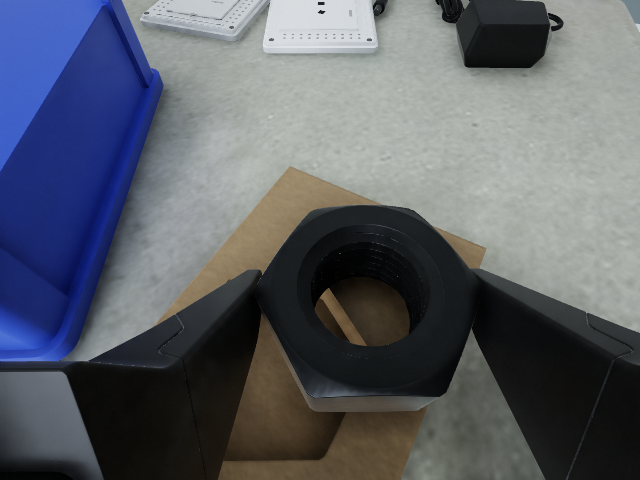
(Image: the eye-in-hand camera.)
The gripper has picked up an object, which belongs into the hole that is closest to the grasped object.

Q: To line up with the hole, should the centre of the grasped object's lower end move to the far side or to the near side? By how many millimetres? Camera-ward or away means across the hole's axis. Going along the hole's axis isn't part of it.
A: near side, 9.2 mm

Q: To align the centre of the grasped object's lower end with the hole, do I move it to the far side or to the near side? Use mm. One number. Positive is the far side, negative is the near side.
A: -9.2

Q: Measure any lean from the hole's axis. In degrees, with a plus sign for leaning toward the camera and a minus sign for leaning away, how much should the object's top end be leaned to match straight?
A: -2°

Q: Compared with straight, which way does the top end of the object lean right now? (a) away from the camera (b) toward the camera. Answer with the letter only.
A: b
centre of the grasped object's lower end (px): (359, 322)
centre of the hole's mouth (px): (270, 356)
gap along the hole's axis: 1.7 mm
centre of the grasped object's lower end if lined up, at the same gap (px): (269, 354)
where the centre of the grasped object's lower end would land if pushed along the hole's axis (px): (359, 324)
